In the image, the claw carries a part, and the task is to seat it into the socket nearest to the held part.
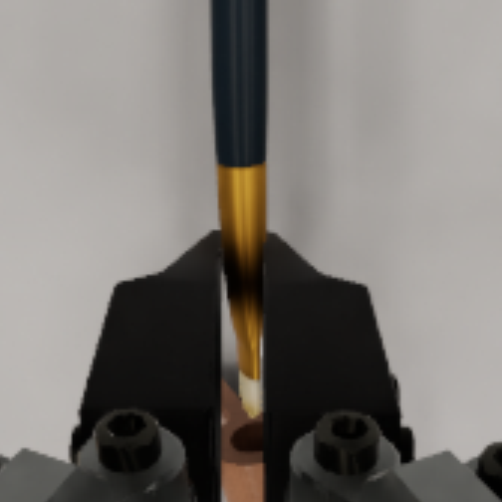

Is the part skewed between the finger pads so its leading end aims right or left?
Right

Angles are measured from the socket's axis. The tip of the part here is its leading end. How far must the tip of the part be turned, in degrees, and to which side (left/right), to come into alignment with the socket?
8 degrees, right

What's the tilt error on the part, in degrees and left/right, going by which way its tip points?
8° left
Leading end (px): x=251, y=416
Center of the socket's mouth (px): x=254, y=436
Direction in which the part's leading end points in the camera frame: [-0.02, 0.89, 0.46]
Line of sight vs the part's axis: 56 deg
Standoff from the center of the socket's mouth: 3.0 mm
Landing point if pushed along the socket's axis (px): x=254, y=430
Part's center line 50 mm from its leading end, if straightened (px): x=189, y=128
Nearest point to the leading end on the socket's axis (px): x=251, y=422
